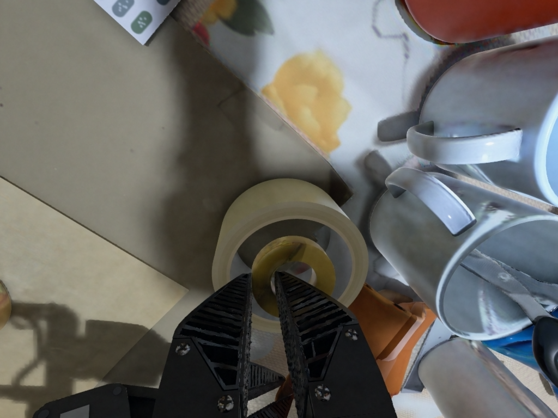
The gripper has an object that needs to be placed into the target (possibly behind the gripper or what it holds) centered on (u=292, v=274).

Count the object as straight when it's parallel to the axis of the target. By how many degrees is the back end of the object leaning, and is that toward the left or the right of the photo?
2°, toward the right.
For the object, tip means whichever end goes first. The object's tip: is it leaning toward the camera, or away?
away
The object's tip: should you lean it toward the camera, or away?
toward
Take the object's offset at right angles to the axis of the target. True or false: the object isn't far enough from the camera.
True
